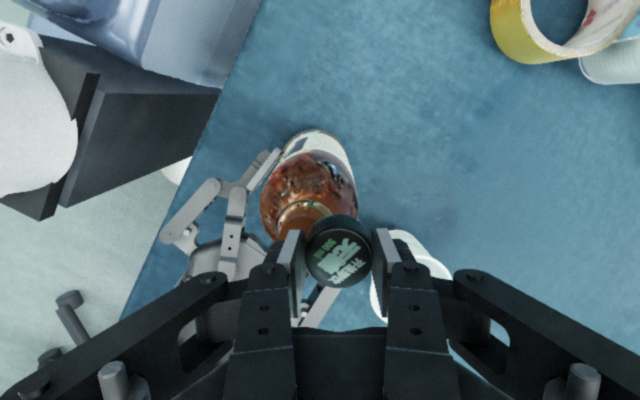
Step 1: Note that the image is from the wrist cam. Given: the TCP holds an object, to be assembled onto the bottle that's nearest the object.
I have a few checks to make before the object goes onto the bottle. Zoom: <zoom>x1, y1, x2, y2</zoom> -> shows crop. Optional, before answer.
<zoom>230, 120, 440, 330</zoom>
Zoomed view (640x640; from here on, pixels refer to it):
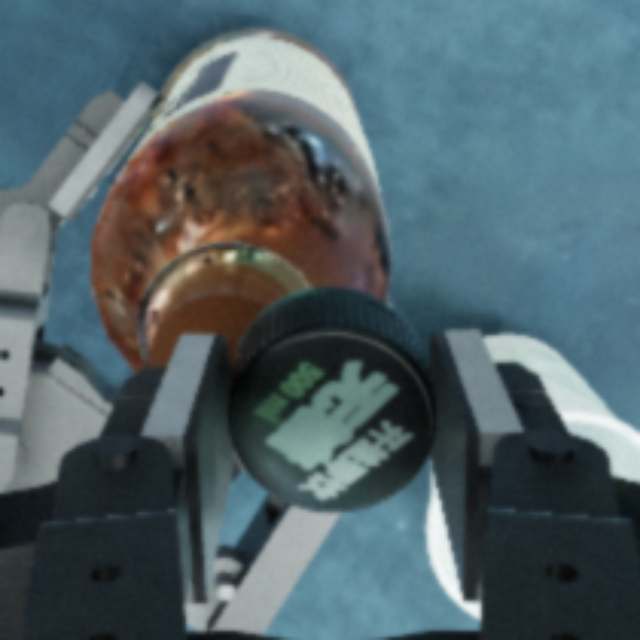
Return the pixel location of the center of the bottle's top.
[225, 367]
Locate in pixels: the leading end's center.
[329, 377]
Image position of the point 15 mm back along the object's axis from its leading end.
[329, 420]
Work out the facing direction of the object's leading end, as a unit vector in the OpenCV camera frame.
[0.05, -0.29, 0.96]
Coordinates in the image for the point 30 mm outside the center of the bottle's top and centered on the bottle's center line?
[204, 455]
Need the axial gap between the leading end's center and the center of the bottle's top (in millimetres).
3.7 mm
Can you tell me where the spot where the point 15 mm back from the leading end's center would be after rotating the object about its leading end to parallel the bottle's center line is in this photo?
[329, 420]
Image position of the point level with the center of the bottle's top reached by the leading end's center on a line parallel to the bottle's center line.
[329, 368]
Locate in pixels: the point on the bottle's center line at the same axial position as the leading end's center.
[223, 376]
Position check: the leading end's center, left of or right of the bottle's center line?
Right
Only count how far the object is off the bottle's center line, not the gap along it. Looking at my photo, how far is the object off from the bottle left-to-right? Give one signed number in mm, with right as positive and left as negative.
+16.8 mm
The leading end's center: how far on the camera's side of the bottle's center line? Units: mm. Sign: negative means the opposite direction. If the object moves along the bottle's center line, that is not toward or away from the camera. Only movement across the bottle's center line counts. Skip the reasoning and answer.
1.9
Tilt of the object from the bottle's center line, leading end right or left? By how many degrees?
0°
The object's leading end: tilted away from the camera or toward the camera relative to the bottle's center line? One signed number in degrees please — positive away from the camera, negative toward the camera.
0
